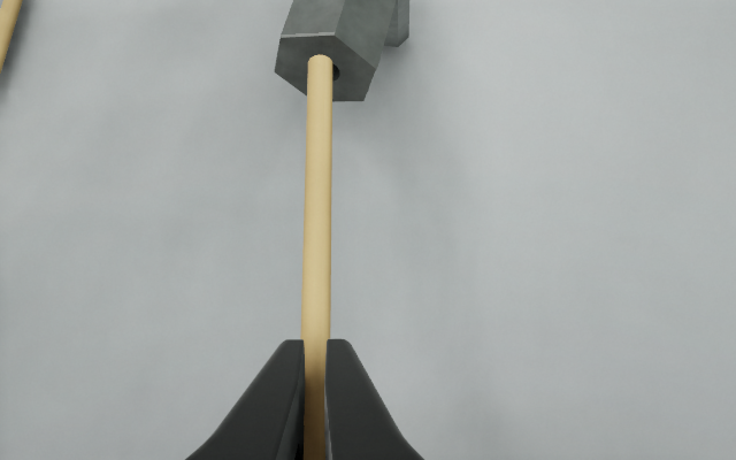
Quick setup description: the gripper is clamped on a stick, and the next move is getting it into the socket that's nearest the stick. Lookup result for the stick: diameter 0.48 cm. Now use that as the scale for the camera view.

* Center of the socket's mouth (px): (323, 70)
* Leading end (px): (320, 61)
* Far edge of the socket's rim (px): (320, 80)
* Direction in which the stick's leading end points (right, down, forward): [-0.02, -0.88, 0.47]
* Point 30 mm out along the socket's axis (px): (285, 193)
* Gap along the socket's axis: 5.1 mm
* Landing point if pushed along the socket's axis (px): (326, 41)
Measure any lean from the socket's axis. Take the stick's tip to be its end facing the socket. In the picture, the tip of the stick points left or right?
left
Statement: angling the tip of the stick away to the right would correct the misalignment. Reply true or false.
true
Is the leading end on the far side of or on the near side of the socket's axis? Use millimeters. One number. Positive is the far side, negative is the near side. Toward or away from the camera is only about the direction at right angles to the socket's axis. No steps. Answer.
-8.8
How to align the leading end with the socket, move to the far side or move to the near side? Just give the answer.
Far side
